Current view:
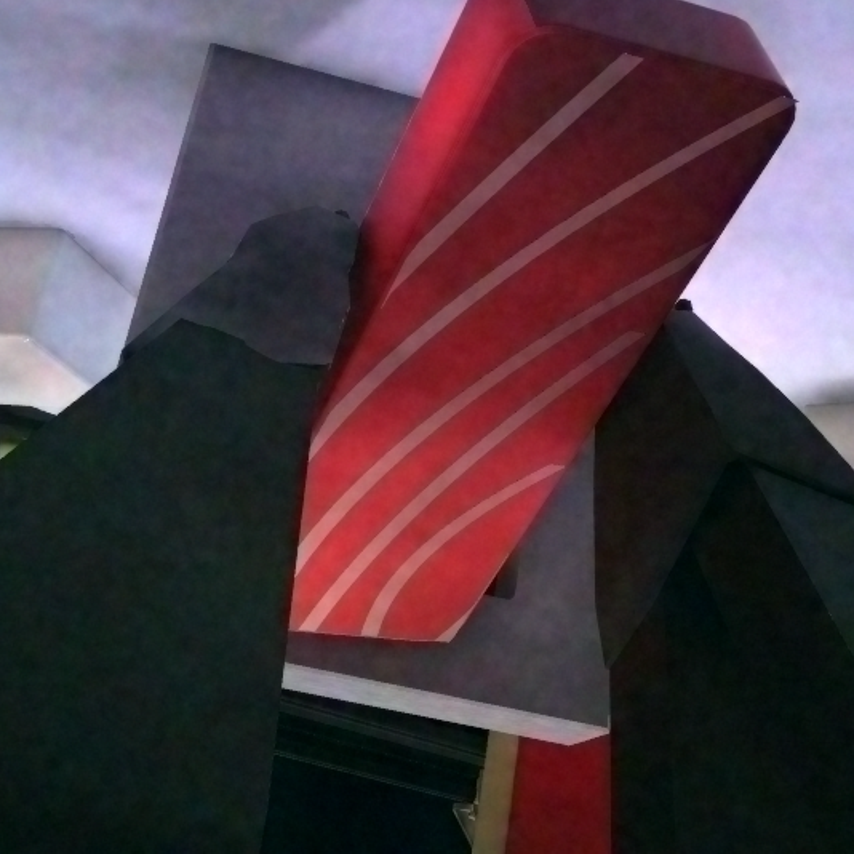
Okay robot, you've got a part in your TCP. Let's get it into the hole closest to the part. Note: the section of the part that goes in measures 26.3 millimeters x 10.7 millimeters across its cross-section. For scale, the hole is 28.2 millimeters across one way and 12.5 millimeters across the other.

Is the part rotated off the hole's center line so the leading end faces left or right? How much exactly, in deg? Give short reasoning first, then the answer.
Leading end at [332, 594]
50 mm back along its center line: [526, 252]
If it were straight, that would be at [435, 473]
The difference has a component of 109.3 px right
At about 11.82 px/mm, that's 109.3 / 11.82 = 9.2 mm
Its back end leans asin(9.2 / 50) = 11° that way, so its leading end points left
Answer: Left, 11°

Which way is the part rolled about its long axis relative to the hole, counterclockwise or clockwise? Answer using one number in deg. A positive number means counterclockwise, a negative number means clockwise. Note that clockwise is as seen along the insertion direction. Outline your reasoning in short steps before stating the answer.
Across its leading end, its midline runs from [218, 584] to [439, 604]
Matched to the hole, that would run from [219, 564] to [440, 624]
So it's rolled about 12° counterclockwise
Answer: +12

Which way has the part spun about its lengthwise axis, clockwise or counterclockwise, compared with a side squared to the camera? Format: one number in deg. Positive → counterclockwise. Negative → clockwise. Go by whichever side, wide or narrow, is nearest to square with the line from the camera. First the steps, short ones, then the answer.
Across its leading end, its midline runs from [218, 584] to [439, 604]
Square to the camera, that would run from [231, 536] to [434, 653]
So it's rolled about 31° counterclockwise
Answer: +31

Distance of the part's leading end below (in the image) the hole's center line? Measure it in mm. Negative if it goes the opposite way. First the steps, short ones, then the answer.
Leading end at [332, 594], hole at [406, 522]
Gap along the axis ≈ 9.3 mm
Pushed straight in, it lands at [319, 610]
Its miss has a component of 91.9 px down in the image
Scale that way ≈ 8.76 px/mm
Offset = 91.9 / 8.76 = 10.5 mm
Answer: +10.5

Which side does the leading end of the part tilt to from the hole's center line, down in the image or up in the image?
Down

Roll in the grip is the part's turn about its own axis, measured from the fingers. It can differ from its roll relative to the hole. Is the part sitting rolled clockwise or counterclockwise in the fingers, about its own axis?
Counterclockwise
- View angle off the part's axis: 42°
